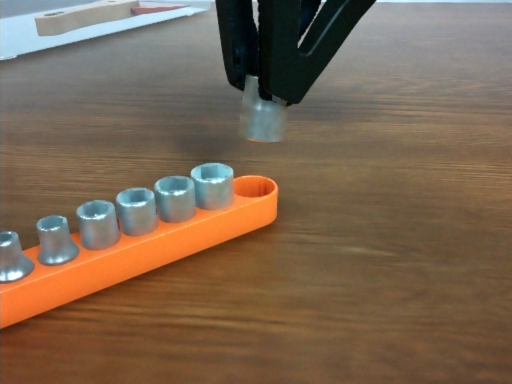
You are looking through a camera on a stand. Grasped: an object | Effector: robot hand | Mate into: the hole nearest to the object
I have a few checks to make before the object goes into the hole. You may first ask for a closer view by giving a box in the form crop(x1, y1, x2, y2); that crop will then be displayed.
crop(190, 100, 330, 240)
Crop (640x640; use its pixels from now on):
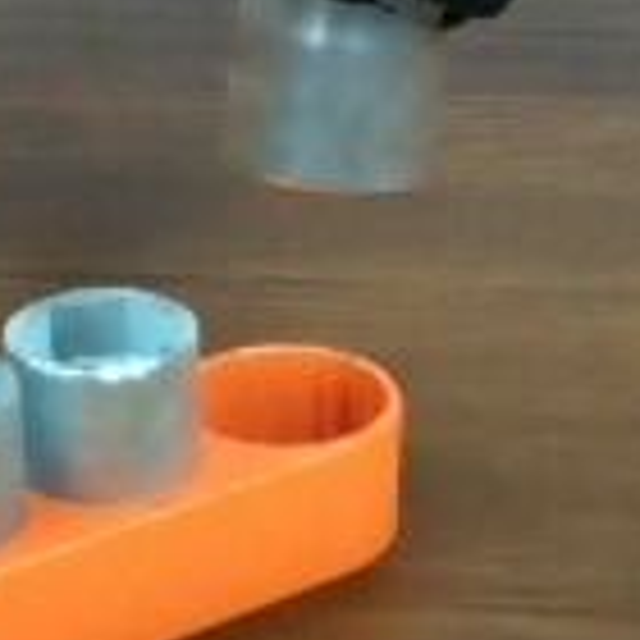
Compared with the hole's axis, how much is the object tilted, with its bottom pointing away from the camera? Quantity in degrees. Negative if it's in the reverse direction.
-11
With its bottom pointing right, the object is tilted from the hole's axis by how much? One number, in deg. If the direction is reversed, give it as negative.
-8
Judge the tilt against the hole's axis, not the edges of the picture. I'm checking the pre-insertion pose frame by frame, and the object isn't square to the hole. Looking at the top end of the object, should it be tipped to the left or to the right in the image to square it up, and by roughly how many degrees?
To the left, about 8°
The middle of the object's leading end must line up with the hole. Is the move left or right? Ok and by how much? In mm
Left, 3 mm
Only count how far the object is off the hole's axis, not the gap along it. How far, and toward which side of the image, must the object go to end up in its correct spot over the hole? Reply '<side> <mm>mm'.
left 3mm
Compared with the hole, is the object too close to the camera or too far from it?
Too far
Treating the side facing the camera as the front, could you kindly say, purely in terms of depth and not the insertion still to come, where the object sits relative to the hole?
Behind it
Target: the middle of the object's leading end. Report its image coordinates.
(323, 173)
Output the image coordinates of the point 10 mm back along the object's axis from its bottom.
(342, 40)
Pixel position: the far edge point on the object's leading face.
(319, 153)
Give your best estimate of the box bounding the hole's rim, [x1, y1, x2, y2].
[182, 349, 388, 445]
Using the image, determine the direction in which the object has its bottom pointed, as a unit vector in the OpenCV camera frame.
[-0.14, 0.95, 0.29]
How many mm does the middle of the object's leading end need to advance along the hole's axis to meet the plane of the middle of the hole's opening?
18 mm
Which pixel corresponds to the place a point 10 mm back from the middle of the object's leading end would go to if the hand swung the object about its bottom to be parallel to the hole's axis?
(323, 45)
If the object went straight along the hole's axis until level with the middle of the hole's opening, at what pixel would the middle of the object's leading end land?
(324, 385)
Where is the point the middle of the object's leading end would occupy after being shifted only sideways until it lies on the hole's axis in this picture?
(283, 182)
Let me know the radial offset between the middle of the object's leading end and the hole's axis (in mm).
3 mm
